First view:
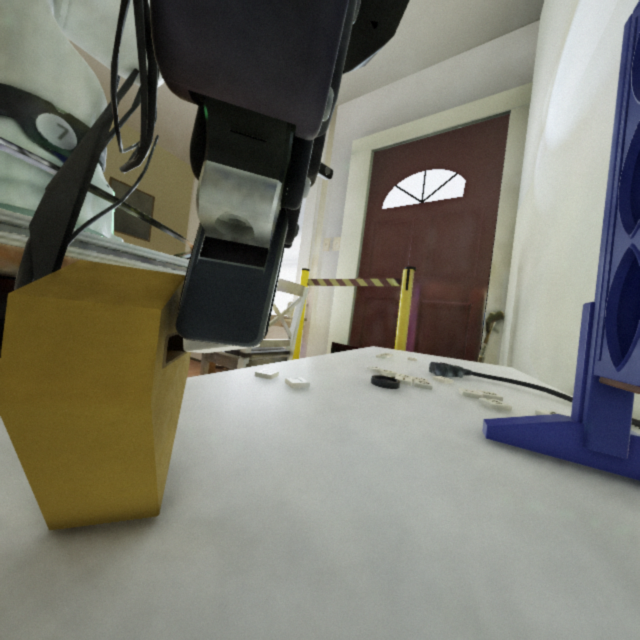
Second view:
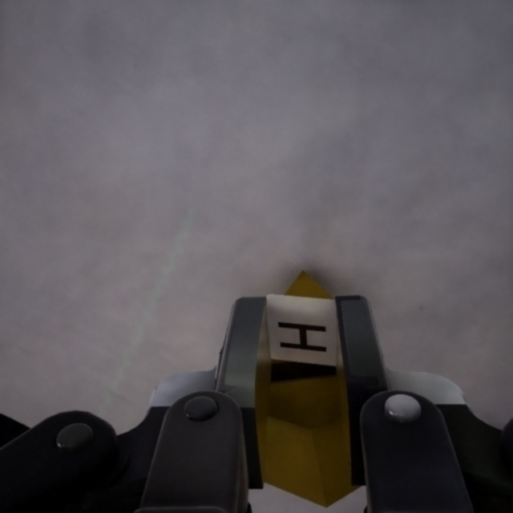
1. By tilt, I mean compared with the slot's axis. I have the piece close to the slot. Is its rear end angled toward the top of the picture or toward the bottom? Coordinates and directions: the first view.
Top
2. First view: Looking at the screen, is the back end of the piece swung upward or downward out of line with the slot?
upward
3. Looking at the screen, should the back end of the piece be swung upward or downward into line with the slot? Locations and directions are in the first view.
downward
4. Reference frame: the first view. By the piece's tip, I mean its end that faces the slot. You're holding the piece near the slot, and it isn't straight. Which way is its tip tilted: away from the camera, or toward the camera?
away
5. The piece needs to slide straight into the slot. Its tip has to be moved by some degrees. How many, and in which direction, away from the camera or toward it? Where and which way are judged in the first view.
8 degrees, toward the camera.
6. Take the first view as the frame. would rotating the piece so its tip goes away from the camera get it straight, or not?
no
